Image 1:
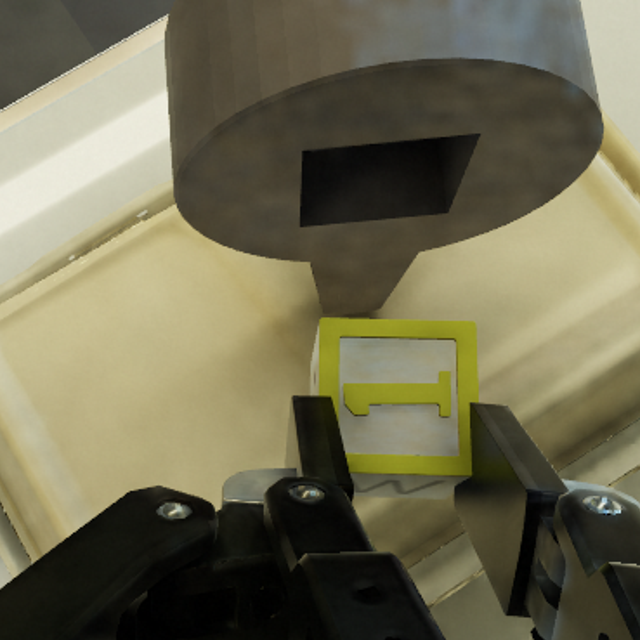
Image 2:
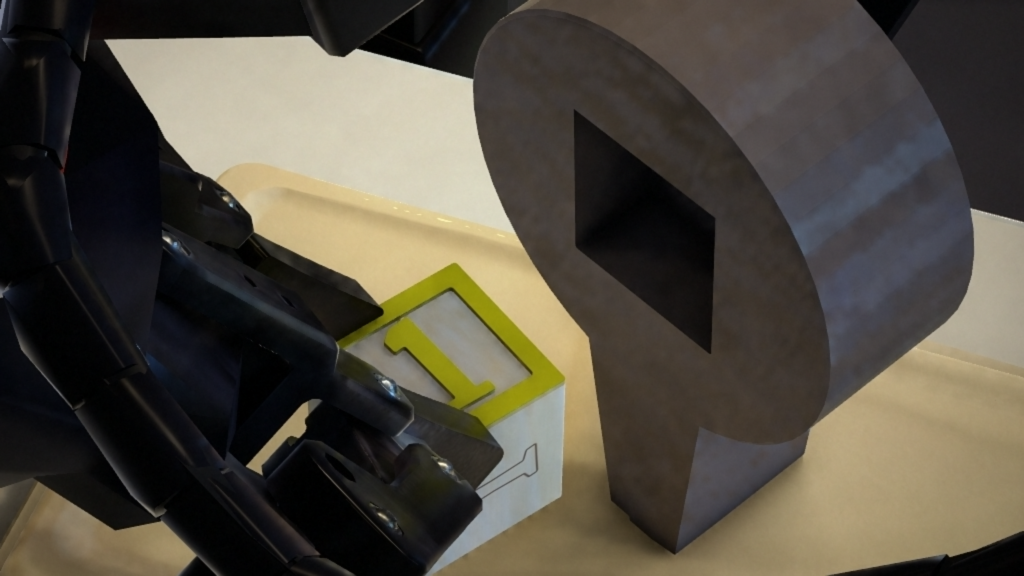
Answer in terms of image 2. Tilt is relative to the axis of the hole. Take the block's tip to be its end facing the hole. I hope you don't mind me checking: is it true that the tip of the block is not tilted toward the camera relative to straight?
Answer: No

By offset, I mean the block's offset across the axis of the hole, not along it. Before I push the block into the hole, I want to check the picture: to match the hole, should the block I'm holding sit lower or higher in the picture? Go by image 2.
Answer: higher

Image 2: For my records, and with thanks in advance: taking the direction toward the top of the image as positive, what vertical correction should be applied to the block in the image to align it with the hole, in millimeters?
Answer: +6 mm

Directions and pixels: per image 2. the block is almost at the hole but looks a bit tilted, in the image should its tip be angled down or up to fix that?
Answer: its tip should be angled up.

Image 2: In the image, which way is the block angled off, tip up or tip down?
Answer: Tip down

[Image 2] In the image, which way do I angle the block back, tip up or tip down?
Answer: Tip up

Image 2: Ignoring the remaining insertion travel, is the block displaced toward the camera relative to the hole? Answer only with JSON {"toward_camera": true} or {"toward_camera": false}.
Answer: {"toward_camera": false}

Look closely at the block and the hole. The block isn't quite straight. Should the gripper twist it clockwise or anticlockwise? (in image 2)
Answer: anticlockwise

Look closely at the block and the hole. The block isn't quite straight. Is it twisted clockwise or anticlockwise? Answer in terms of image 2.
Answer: clockwise

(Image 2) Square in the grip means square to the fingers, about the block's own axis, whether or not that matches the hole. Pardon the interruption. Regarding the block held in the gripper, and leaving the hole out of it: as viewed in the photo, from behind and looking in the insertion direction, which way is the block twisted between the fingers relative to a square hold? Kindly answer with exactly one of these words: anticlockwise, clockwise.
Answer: anticlockwise

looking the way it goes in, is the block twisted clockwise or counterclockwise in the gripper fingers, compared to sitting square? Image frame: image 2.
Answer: counterclockwise
